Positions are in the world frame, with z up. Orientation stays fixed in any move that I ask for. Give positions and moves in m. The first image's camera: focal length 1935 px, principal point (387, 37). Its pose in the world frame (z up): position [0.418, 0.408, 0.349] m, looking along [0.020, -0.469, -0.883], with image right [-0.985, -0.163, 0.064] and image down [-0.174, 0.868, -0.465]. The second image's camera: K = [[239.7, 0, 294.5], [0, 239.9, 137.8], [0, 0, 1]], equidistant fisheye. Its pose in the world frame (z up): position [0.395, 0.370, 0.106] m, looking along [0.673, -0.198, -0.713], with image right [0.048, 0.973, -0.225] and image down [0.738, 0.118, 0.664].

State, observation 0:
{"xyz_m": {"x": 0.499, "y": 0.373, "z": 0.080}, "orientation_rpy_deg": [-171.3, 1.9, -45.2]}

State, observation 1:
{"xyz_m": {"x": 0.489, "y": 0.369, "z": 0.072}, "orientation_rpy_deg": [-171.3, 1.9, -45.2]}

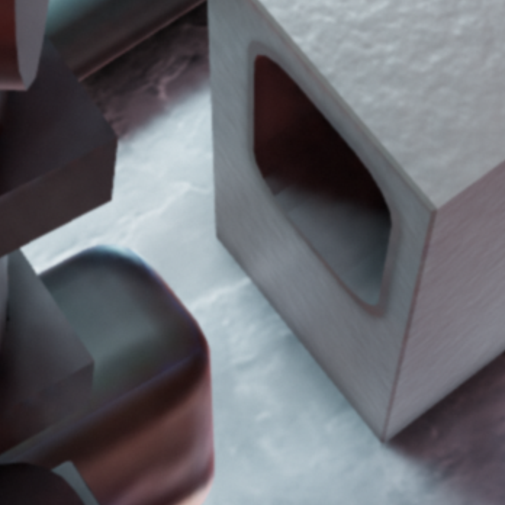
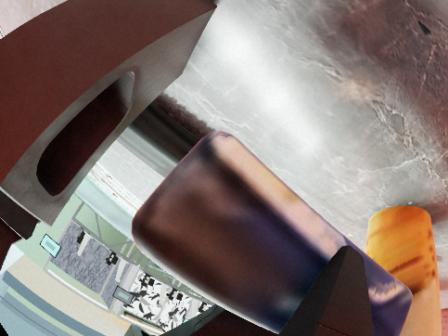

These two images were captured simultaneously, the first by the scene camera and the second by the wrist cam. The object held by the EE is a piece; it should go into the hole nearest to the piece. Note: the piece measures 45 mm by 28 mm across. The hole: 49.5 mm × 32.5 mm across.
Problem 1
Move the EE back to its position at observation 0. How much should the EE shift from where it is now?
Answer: {"x": 0.010, "y": 0.004, "z": 0.008}
